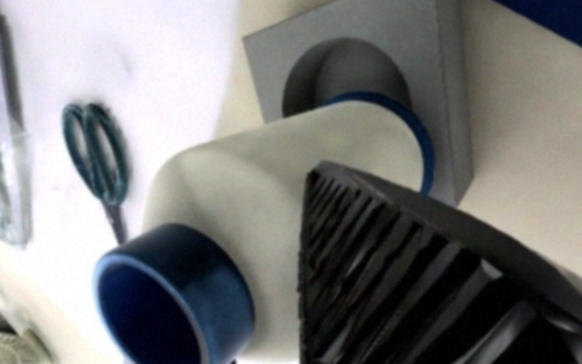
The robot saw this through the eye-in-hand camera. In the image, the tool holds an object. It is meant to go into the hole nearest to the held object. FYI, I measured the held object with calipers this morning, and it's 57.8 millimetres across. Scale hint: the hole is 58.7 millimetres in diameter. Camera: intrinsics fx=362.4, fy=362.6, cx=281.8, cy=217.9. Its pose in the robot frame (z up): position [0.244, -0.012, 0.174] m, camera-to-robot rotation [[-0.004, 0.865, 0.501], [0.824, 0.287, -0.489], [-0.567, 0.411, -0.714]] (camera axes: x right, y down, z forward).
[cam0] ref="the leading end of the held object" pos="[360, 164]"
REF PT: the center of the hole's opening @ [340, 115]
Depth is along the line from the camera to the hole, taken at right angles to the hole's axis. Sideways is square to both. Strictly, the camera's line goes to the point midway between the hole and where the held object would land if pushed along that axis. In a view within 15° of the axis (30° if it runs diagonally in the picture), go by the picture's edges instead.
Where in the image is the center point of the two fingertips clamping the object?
[259, 233]
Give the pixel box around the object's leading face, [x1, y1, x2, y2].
[298, 90, 435, 229]
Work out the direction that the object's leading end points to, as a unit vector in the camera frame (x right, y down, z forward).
[0.49, -0.37, 0.79]
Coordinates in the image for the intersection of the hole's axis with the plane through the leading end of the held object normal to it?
[334, 118]
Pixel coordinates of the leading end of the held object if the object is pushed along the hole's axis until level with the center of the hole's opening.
[365, 161]
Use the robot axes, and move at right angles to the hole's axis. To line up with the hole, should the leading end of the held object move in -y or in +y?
-y
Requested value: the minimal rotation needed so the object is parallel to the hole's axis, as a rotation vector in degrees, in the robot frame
[5, 4, 0]
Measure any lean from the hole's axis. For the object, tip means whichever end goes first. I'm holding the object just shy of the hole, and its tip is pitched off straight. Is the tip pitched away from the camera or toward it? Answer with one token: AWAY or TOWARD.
AWAY
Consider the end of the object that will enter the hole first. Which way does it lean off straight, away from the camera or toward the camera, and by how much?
Away from the camera, 6°
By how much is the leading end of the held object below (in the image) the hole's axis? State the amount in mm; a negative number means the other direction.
21.6
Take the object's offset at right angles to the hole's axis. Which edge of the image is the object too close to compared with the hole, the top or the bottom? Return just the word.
bottom
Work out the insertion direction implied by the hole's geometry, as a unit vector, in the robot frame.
[0.00, 0.00, -1.00]
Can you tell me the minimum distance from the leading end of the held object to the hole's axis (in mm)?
21.6
